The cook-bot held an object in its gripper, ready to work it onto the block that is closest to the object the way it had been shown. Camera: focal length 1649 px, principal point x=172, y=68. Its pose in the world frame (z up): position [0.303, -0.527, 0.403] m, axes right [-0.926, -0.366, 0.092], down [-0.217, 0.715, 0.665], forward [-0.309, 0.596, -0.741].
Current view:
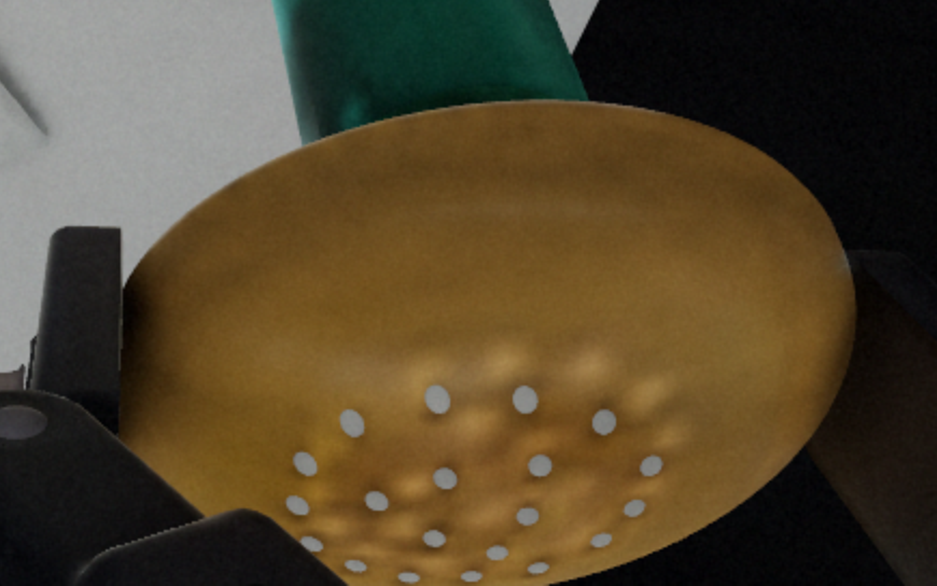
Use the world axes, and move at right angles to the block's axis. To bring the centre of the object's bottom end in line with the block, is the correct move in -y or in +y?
-y
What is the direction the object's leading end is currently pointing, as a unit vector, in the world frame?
[0.00, -0.10, -0.99]
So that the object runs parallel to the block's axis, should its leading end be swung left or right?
Left
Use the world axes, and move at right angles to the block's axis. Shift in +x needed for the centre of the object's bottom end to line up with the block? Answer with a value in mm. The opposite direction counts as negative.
-1.4
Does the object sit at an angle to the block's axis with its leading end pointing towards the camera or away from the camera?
Towards
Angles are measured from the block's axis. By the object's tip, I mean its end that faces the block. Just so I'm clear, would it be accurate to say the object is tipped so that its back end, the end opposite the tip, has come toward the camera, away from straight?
No
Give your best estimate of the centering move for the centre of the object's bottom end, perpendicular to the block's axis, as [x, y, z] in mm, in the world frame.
[-1.4, -4.7, 0.0]
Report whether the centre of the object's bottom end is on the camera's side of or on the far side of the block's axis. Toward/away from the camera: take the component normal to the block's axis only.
Far side
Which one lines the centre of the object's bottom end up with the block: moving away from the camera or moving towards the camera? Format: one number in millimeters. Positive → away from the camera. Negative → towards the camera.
-2.7
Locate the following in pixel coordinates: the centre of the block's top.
x=465, y=193
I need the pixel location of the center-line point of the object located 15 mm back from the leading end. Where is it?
x=491, y=468
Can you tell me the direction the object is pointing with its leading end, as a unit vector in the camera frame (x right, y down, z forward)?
[-0.05, -0.74, 0.68]
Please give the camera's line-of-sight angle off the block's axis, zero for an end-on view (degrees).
49°
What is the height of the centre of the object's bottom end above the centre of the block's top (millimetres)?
14.9 mm
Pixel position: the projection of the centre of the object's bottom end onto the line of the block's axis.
x=499, y=304
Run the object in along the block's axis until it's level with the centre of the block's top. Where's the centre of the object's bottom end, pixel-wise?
x=432, y=221
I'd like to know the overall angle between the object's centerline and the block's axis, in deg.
6°
